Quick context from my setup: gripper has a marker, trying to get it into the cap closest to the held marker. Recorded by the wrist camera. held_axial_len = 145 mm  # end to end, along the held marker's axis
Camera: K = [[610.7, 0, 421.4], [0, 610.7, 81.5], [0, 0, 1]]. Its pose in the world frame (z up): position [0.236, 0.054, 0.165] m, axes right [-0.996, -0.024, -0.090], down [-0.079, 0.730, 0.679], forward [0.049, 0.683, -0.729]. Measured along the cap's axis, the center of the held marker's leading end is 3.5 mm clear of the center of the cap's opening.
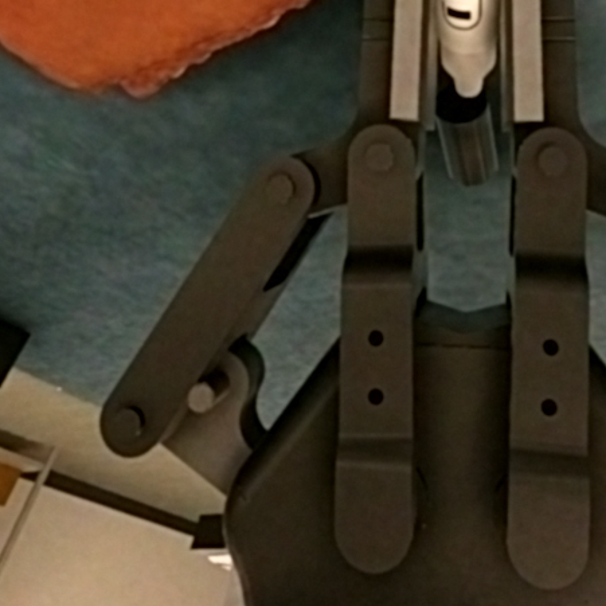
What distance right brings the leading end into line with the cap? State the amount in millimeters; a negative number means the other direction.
-2
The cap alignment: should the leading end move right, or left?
Left
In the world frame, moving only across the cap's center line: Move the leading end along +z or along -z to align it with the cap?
-z
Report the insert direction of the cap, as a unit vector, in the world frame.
[-0.18, 0.98, -0.12]
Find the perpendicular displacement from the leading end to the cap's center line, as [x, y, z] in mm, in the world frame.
[2.7, 0.2, -2.7]
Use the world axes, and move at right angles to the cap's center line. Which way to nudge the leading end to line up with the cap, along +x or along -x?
+x
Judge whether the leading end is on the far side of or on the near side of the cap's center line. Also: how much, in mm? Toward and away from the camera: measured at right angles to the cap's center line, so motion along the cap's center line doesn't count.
3 mm to the near side
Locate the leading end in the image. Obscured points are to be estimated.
(468, 101)
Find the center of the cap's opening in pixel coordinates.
(460, 102)
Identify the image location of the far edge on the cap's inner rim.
(457, 84)
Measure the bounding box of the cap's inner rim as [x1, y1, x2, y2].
[436, 84, 484, 121]
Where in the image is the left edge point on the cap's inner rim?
(436, 106)
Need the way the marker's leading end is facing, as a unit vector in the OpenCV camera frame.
[0.06, 0.64, 0.77]
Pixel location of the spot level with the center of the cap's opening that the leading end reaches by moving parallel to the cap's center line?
(470, 109)
